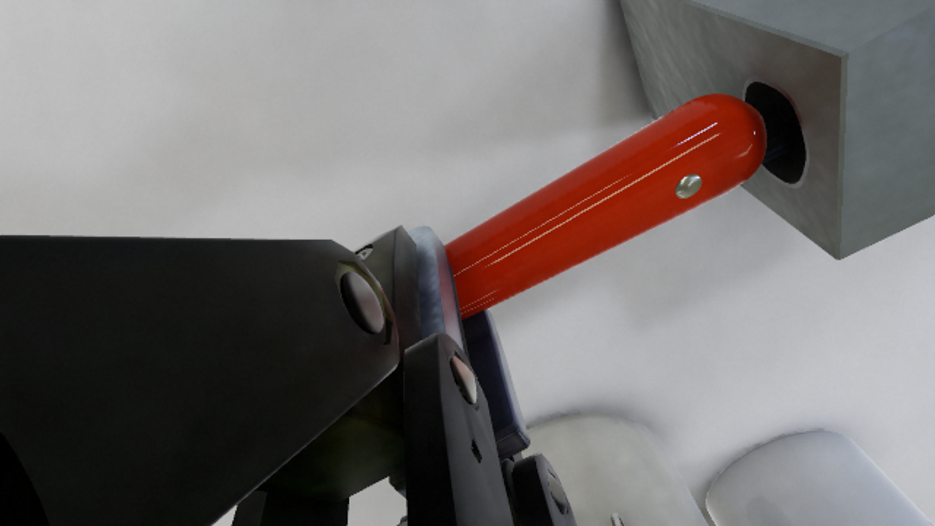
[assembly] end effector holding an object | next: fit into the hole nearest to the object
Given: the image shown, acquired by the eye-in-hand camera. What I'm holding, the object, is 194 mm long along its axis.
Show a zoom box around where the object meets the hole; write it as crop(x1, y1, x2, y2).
crop(420, 0, 900, 480)
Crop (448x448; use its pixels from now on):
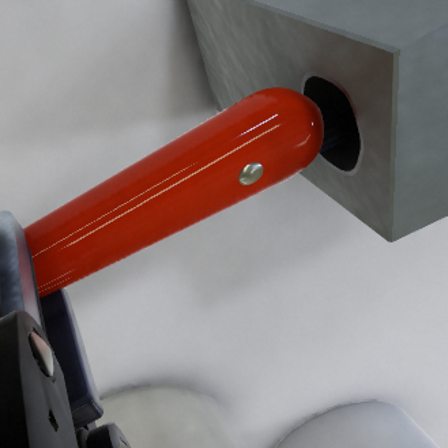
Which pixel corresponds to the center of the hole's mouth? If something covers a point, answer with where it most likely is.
(330, 125)
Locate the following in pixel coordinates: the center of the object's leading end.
(315, 114)
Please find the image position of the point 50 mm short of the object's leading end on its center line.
(80, 236)
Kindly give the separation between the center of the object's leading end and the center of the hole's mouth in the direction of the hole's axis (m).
0.0011 m
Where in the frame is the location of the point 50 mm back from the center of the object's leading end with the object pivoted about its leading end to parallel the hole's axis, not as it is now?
(81, 240)
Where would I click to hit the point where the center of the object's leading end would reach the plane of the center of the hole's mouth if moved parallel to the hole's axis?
(320, 111)
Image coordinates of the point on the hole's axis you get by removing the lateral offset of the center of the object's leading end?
(324, 128)
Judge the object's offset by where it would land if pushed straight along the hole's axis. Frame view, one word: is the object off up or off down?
up
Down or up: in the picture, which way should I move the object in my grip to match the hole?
down
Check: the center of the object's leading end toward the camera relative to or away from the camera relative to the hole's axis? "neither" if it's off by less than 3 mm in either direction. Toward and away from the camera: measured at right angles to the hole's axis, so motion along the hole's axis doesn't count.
neither
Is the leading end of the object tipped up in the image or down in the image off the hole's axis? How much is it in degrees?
Down, 1 degree
